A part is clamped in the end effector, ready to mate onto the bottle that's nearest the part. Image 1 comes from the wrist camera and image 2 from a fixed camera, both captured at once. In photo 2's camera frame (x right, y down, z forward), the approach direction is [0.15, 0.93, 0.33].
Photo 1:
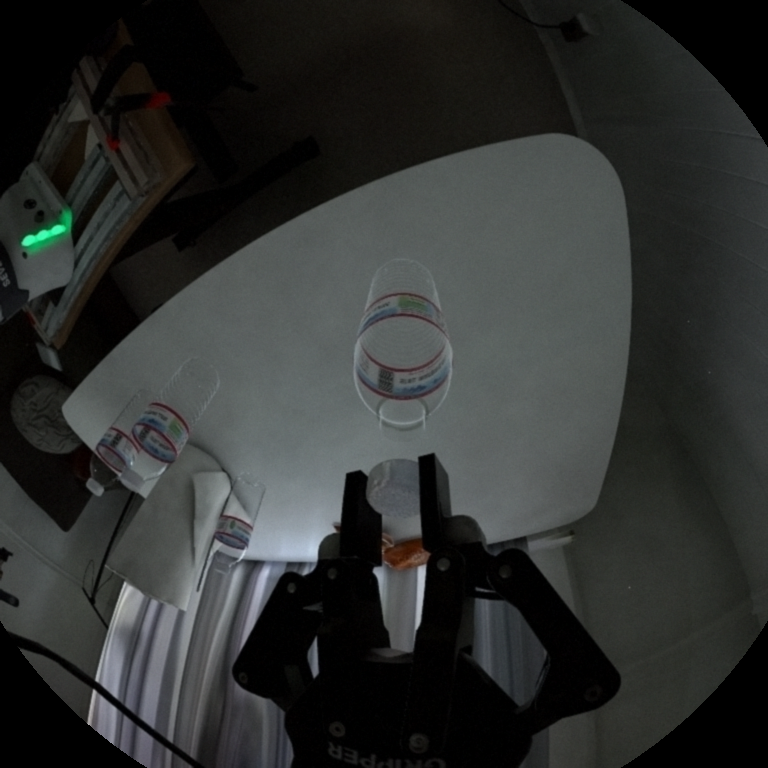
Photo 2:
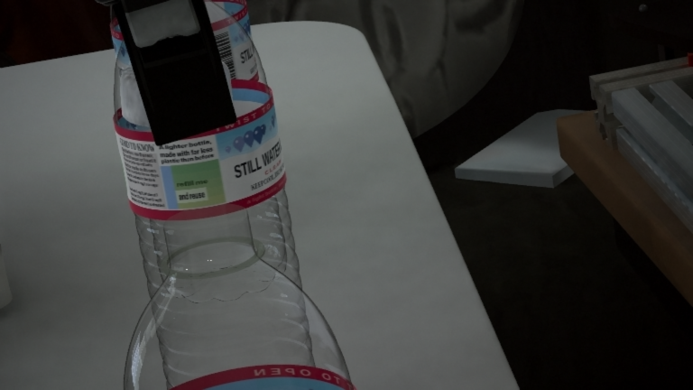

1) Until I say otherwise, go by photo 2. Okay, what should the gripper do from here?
Swing the part's back end 6.2° to the left, pivoting on its leading end. Shift the part 2.1 mm to the right and 1.1 mm nearer to the camera. Then push it straight on.
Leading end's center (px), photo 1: (400, 480)
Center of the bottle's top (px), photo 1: (402, 427)
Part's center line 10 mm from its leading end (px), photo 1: (399, 498)
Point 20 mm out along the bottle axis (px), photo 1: (401, 459)
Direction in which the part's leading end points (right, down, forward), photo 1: [0.09, -0.54, 0.84]
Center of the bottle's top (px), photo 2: (205, 219)
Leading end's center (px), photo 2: (177, 112)
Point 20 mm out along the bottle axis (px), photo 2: (192, 147)
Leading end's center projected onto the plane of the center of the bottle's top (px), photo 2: (197, 219)
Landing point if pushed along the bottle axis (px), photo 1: (401, 430)
